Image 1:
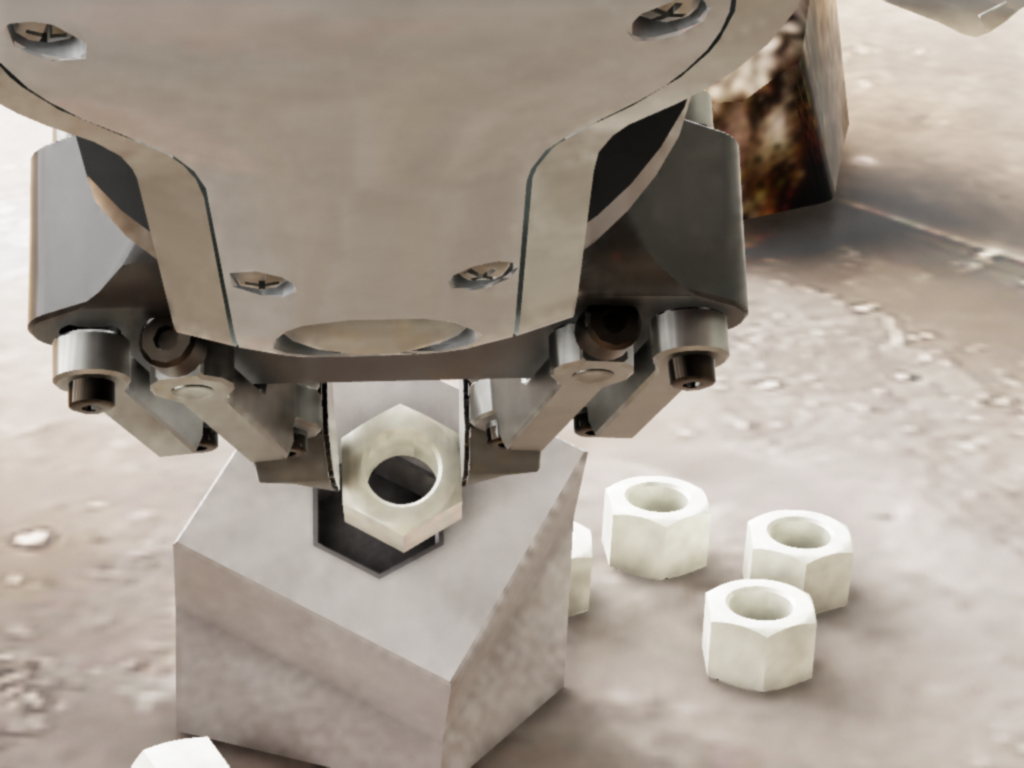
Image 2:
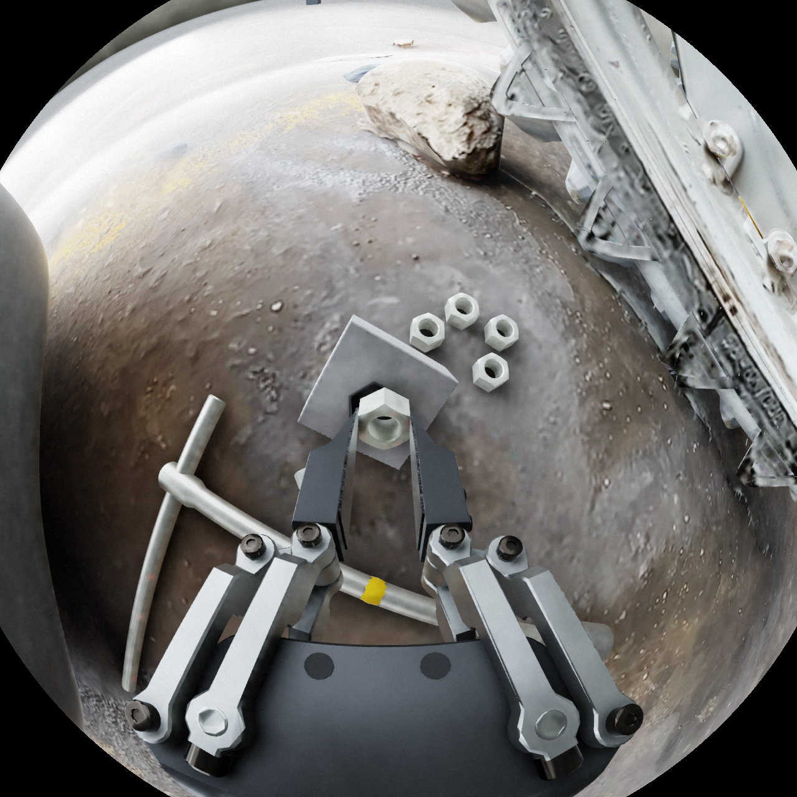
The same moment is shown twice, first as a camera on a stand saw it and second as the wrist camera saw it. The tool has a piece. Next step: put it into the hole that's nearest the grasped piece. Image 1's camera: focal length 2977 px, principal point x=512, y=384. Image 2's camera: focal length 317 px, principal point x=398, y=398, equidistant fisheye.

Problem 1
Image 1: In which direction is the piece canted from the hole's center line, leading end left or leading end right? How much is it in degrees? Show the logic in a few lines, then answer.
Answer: Leading end at x=402, y=489
10 mm back along its center line: x=401, y=474
If it were straight, that would be at x=405, y=461
The difference has a component of 2.5 px left
At about 6.05 px/mm, that's 2.5 / 6.05 = 0.4 mm
Its tail end leans asin(0.4 / 10) = 2° that way, so its leading end points right
Answer: Right, 2 degrees
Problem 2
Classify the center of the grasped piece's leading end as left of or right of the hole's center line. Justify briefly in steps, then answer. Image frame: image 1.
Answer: Leading end at x=402, y=489, hole at x=377, y=511
Gap along the axis ≈ 4.1 mm
Pushed straight in, it lands at x=401, y=500
Its miss has a component of 22.3 px right
Scale that way ≈ 5.91 px/mm
Offset = 22.3 / 5.91 = 3.8 mm
Answer: Right
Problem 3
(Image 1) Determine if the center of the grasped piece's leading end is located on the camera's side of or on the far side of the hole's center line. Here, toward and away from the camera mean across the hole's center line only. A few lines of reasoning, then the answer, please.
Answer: Image 1: leading end at x=402, y=489, hole at x=377, y=511
Image 2: leading end at x=384, y=408, hole at x=374, y=409
Let g be the gap along the axis, d the offset away from image 1's camera, and s the offset to the right in image 1
s ≈ 3.8 mm
In image 1 it looks 4.0 mm out along the axis: 0.45 g + 0.89 d - 0.01 s = 4.0
In image 2 it looks 0.0 mm out along the axis: 0.39 g - 0.91 d + 0.16 s = 0.0
Solving: g = 4.1 mm, d = 2.4 mm
Answer: Far side
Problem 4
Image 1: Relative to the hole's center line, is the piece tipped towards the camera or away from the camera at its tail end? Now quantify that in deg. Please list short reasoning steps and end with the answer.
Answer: If it were straight, the piece would be seen about 27° from end-on
It's seen about 15° from end-on
Its tail end leans 27 - 15 = 12° towards the camera, so its leading end points away from the camera
Answer: Towards, 12 degrees
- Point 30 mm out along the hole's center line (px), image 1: x=385, y=426
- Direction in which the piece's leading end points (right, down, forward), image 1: [-0.02, 0.29, 0.96]
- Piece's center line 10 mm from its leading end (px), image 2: x=384, y=423
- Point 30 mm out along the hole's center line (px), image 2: x=377, y=443
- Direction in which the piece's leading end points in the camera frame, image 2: [-0.03, -0.55, 0.83]
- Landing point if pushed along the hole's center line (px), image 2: x=383, y=404
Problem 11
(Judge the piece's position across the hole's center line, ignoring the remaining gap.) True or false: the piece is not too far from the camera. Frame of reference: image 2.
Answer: True
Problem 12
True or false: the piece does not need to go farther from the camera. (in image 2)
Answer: False
